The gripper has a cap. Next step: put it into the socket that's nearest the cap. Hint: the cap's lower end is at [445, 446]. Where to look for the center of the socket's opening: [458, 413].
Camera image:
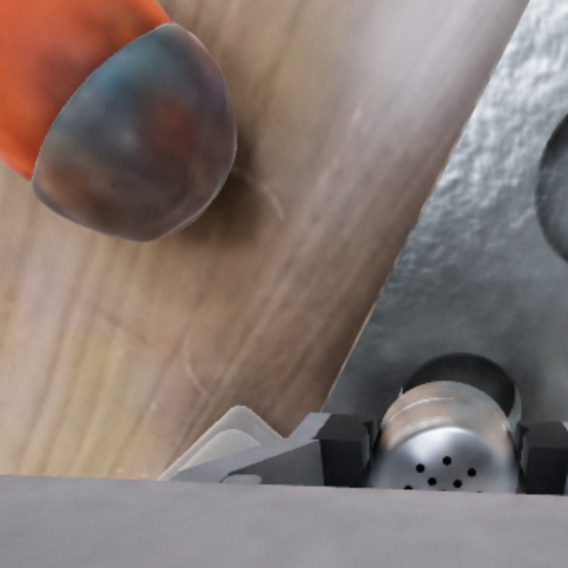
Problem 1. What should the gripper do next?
Swing the cap's back end 3.6 degrees farther from the camera, pivoting on its leading end. Shift the cap 3 mm right and 2 mm closer to the camera. Then guide it straight in.
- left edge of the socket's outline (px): [396, 412]
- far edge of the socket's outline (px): [457, 467]
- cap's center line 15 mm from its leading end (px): [444, 475]
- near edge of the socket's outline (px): [460, 352]
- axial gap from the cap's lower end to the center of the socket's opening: 14 mm
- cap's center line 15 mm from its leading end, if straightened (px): [443, 479]
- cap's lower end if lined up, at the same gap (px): [459, 437]
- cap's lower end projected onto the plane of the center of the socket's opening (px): [446, 421]
